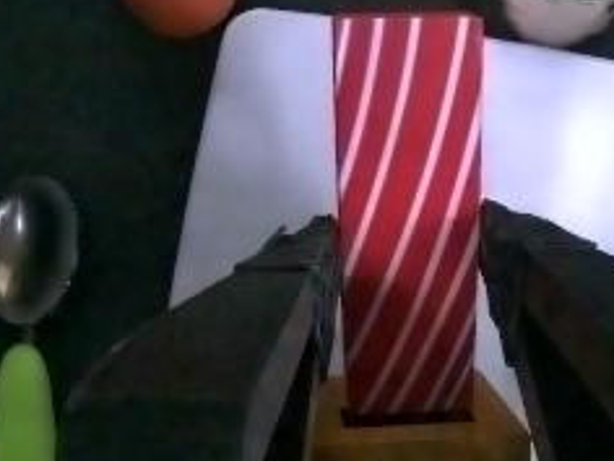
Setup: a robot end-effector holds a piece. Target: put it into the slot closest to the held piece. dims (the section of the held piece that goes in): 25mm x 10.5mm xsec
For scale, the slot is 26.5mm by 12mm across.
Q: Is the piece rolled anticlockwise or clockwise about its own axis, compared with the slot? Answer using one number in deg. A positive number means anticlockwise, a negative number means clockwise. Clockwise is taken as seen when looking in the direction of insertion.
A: -1
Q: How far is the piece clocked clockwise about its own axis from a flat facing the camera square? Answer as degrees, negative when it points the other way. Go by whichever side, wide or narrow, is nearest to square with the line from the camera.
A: -8
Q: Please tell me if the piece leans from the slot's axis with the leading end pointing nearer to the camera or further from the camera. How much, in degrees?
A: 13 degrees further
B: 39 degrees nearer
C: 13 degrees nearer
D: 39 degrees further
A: A
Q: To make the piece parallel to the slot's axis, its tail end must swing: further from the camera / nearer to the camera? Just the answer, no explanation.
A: Further
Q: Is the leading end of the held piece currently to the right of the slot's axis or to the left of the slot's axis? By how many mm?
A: Right, 0.2 mm
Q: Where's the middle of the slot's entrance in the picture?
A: (406, 414)
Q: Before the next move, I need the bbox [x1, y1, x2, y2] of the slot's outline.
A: [339, 401, 477, 428]
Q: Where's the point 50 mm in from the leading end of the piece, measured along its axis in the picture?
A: (407, 160)
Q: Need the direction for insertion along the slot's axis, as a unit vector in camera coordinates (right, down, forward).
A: [0.01, 0.98, 0.21]
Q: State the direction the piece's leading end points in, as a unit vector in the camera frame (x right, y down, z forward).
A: [0.01, 0.90, 0.43]
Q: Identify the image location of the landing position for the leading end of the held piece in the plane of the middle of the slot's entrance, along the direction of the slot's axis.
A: (407, 413)
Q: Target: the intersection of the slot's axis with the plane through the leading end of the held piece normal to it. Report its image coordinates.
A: (406, 402)
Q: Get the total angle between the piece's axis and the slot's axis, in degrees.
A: 13 degrees
